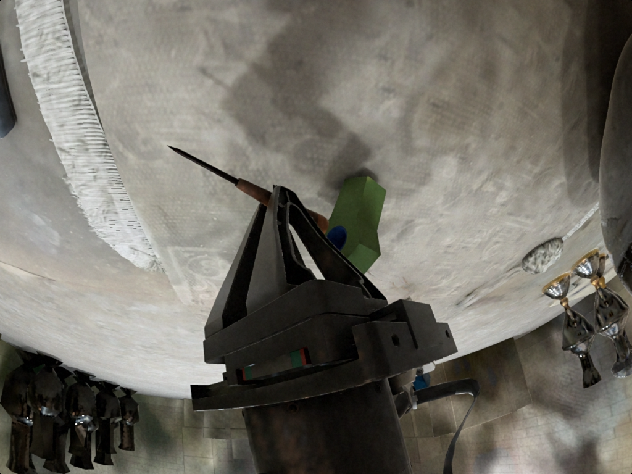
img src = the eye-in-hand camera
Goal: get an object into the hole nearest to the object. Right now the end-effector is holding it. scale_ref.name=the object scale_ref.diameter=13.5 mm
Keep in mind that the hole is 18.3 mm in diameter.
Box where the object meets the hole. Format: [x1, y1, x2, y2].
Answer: [270, 180, 370, 280]
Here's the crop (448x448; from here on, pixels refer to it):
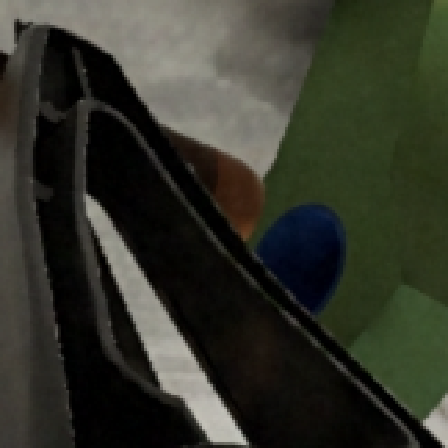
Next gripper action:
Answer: Swing the object's tail end 3° to the far side, pivoting on its leading end. Move the object 3.3 mm toward the bottom of the picture and 3.8 mm to the far side. Then push it straight in.
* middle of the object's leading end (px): (238, 215)
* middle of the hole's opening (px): (293, 268)
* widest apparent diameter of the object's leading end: 87 px
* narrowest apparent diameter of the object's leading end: 55 px
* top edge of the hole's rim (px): (321, 212)
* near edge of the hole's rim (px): (330, 287)
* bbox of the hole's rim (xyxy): [250, 211, 339, 327]
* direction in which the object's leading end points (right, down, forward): [0.69, 0.35, 0.63]
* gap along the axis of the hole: 16.2 mm
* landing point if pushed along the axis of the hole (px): (318, 256)
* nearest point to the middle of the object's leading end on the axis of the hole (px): (213, 229)
